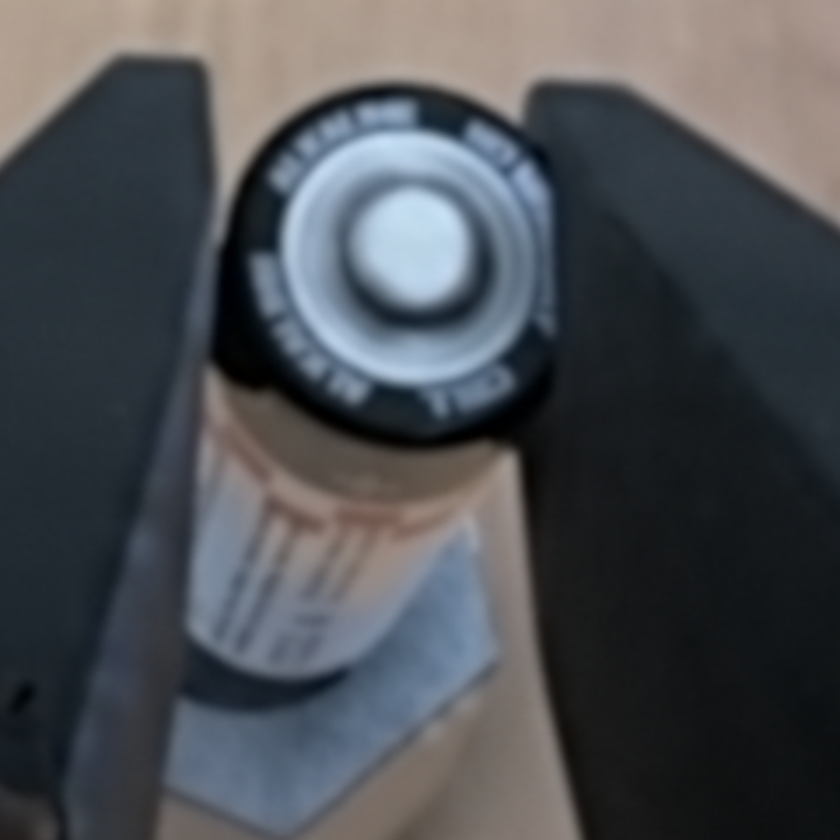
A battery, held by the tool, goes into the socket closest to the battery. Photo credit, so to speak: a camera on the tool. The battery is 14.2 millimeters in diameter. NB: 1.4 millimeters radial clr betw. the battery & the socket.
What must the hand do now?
Swing the battery's upper end 3° left and 4° farther from the camera, pivoting on its lower end. Shift the battery 2.0 mm left. Then push it straight in.
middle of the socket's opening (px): x=243, y=550
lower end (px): x=284, y=536
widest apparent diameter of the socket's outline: 317 px
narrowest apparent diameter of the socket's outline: 303 px
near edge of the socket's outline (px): x=213, y=710
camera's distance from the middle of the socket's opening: 15.4 cm
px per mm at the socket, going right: 18.2
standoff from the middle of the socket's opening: 5.0 mm
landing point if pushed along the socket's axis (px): x=279, y=563
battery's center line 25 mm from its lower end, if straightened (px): x=318, y=369
